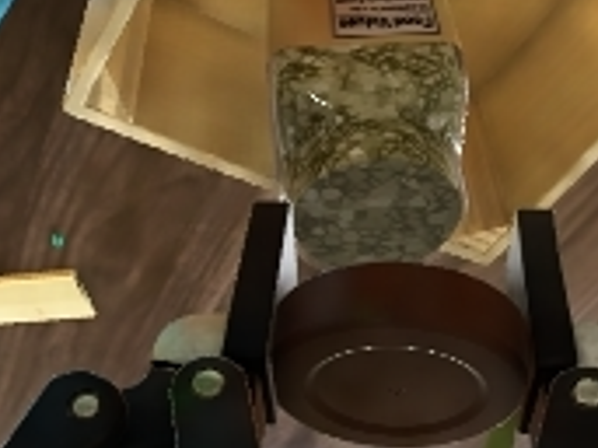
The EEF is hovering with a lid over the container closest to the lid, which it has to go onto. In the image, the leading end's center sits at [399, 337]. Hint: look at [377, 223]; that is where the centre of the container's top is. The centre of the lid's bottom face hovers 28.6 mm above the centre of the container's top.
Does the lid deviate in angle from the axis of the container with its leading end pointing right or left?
Right
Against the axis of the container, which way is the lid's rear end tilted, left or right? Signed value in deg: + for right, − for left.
-10
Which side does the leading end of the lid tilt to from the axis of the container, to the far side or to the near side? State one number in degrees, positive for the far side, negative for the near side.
0
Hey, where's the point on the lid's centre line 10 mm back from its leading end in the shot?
[396, 386]
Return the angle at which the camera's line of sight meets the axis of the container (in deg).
49
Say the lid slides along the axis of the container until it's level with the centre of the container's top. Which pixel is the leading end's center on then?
[381, 217]
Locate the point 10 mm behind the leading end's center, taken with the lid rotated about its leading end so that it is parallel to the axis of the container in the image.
[406, 385]
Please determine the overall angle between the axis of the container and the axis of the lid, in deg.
10
